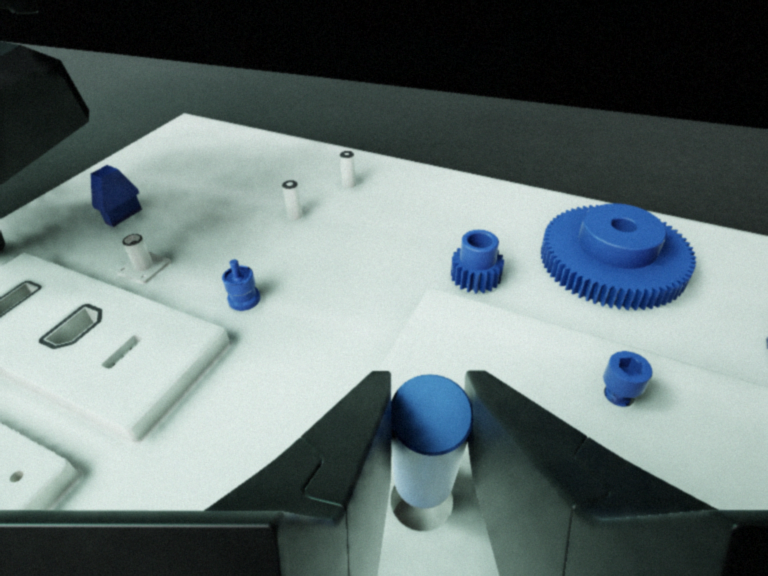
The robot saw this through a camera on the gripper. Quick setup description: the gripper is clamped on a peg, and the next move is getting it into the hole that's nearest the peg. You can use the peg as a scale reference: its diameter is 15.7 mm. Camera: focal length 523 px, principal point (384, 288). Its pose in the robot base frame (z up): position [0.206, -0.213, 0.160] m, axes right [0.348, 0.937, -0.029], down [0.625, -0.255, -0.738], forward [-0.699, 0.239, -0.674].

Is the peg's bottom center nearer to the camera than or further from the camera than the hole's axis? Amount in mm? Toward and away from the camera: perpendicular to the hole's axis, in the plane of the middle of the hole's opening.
further, 2 mm
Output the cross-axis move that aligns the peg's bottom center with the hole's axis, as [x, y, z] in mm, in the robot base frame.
[1.3, -1.0, 0.0]
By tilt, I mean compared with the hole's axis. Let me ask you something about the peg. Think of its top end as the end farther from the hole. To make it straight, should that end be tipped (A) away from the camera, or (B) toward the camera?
A
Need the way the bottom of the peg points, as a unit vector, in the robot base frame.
[-0.23, 0.09, -0.97]
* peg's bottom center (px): (423, 477)
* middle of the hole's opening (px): (421, 499)
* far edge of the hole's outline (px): (422, 470)
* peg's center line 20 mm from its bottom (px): (426, 456)
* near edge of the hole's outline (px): (420, 530)
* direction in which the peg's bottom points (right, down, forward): [0.03, 0.55, 0.83]
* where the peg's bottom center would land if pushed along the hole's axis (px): (423, 493)
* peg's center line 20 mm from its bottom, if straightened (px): (425, 436)
